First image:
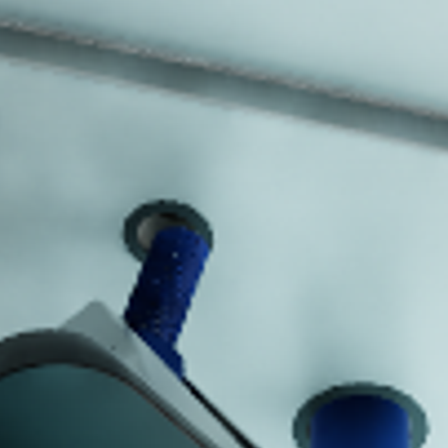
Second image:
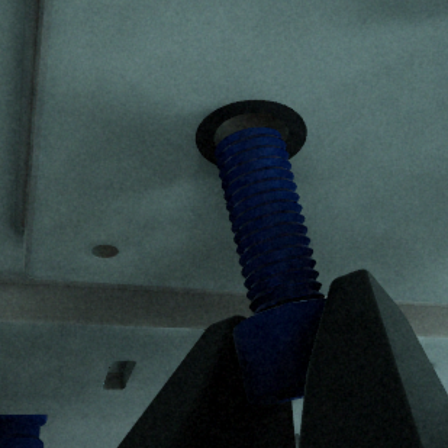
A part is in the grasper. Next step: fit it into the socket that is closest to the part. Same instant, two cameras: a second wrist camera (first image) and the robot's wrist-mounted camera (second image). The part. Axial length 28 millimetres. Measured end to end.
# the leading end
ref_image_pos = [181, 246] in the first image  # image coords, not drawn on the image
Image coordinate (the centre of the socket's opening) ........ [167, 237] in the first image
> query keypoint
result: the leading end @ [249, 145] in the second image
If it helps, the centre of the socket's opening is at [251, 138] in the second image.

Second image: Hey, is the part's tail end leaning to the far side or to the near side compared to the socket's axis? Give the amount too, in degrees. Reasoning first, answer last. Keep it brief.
If it were straight, the part would be seen about 52° from end-on
It's seen about 64° from end-on
Its tail end leans 64 - 52 = 12° to the far side, so its leading end points to the near side
=> 12° to the far side

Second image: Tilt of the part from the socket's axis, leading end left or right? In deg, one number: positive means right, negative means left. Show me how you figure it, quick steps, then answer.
Leading end at [249, 145]
20 mm back along its center line: [289, 313]
If it were straight, that would be at [266, 304]
The difference has a component of 22.5 px right
At about 9.69 px/mm, that's 22.5 / 9.69 = 2.3 mm
Its tail end leans asin(2.3 / 20) = 7° that way, so its leading end points left
=> -7

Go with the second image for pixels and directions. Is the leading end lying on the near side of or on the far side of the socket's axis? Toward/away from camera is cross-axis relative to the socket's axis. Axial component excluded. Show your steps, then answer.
The second image: leading end at [249, 145], socket at [251, 138]
The first image: leading end at [181, 246], socket at [167, 237]
Let g be the gap along the axis, d the offset away from the second image's camera, and s the offset to the right in the second image
s ≈ -0.4 mm
In the second image it looks 0.8 mm out along the axis: 0.78 g + 0.62 d = 0.8
In the first image it looks 2.1 mm across the axis (right is positive): -0.95 d + 0.32 s = 2.1
Solving: g = 2.9 mm, d = -2.3 mm
=> Near side
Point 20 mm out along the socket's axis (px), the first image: [151, 331]
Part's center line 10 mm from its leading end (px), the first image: [161, 298]
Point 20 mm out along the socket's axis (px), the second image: [268, 289]
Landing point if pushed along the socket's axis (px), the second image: [247, 125]
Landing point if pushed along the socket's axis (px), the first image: [183, 233]

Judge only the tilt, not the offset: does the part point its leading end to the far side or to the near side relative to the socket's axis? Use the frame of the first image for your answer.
Near side

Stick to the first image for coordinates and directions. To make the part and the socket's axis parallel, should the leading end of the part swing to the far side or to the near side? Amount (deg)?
10° to the far side
